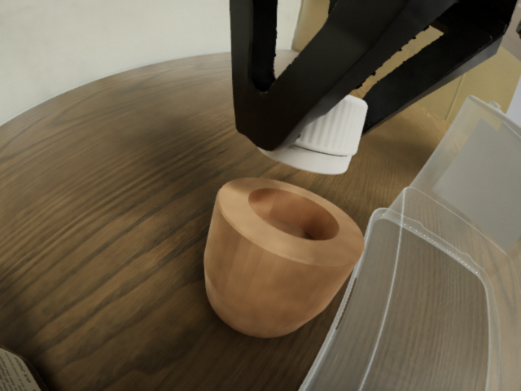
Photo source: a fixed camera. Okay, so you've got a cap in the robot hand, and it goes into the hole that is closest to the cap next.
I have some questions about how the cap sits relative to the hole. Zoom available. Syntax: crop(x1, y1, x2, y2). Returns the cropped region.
crop(180, 70, 390, 280)
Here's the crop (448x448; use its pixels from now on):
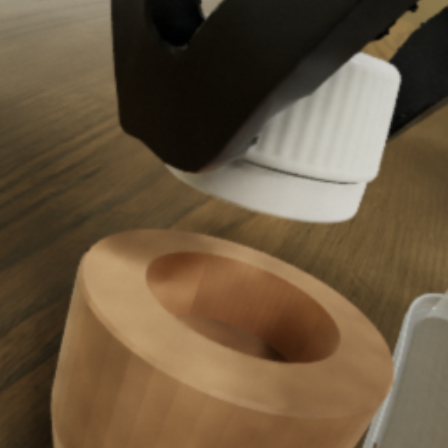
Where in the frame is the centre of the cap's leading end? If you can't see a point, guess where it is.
(261, 180)
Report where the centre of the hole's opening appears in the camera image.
(246, 299)
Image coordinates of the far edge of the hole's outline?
(256, 266)
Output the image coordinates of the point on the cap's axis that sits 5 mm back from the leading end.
(270, 147)
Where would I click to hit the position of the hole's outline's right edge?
(340, 336)
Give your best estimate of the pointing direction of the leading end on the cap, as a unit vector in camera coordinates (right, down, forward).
[-0.19, 0.85, 0.48]
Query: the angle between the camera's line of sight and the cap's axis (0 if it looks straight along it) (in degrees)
74°
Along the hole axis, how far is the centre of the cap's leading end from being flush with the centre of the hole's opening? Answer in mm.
17.6 mm
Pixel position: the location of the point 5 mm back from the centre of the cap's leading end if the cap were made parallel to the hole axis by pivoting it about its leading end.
(272, 147)
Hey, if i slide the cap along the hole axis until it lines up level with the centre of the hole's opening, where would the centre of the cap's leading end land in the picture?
(223, 284)
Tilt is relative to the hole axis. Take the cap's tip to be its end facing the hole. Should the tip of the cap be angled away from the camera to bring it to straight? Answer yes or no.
no
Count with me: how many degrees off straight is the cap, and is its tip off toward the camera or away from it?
7 degrees, away from the camera.
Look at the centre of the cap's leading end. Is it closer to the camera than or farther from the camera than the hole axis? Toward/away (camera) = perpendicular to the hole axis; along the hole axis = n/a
farther
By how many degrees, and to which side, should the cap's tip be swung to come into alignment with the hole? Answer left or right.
4 degrees, left
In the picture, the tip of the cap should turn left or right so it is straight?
left
